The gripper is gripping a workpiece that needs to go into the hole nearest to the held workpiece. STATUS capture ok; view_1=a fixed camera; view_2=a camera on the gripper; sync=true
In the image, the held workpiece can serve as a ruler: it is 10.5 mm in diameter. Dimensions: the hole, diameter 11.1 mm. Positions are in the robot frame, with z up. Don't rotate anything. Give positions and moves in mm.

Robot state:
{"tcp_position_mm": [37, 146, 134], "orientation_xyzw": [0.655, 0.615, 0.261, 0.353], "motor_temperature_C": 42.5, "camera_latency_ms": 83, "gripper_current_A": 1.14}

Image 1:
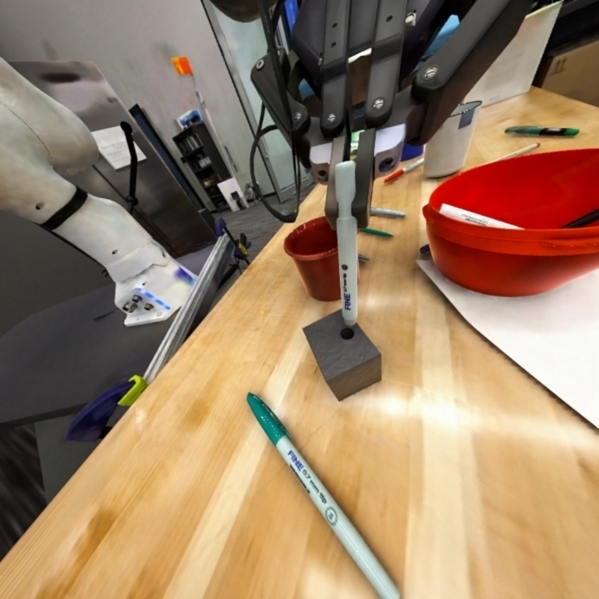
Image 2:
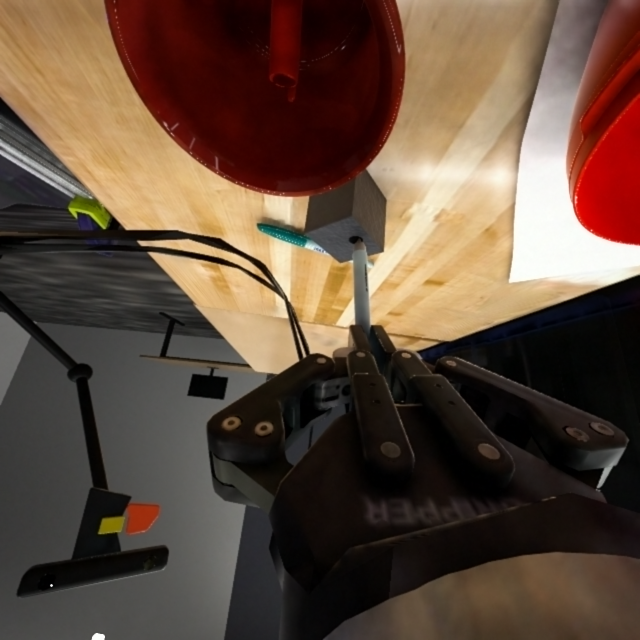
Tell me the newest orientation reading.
[0.655, 0.615, 0.261, 0.353]
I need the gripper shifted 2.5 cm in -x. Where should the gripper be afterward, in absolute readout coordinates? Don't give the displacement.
[12, 146, 134]
